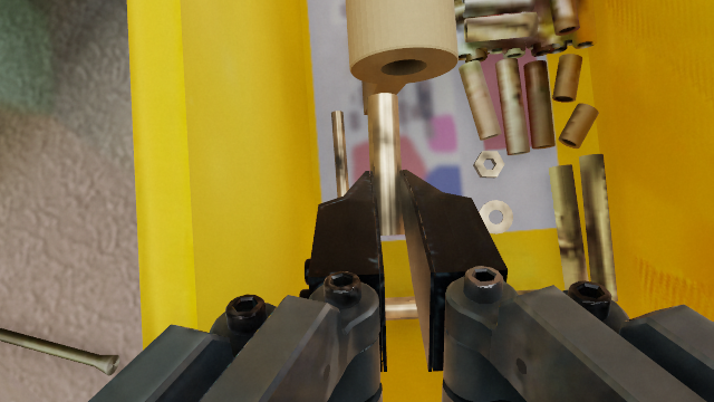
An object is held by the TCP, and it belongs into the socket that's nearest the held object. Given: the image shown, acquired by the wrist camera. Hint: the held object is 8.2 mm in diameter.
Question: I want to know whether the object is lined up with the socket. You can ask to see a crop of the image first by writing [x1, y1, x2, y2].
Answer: [320, 20, 520, 220]
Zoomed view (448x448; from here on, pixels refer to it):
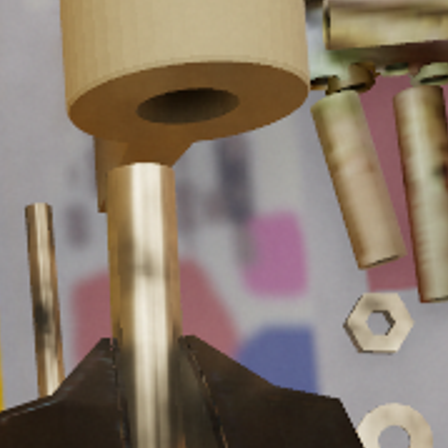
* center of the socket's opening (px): (187, 107)
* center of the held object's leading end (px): (139, 174)
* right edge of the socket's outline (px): (240, 102)
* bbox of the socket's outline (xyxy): [135, 88, 239, 124]
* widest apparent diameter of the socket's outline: 105 px
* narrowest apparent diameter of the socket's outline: 34 px
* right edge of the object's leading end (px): (174, 171)
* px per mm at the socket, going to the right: 7.9
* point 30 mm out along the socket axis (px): (204, 341)
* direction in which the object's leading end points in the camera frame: [-0.04, -1.00, 0.08]
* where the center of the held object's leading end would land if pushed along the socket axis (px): (133, 91)
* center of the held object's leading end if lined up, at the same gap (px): (193, 185)
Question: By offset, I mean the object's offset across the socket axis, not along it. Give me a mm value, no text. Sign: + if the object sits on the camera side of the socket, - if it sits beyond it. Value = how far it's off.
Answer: 7.4
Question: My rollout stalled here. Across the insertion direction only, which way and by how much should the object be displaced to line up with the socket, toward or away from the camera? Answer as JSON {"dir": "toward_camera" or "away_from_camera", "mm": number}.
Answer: {"dir": "away_from_camera", "mm": 7.4}
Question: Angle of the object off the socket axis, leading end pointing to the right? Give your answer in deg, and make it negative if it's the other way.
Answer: 1.2
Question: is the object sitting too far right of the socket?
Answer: no
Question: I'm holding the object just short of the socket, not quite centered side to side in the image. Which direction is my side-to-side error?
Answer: Leftward.
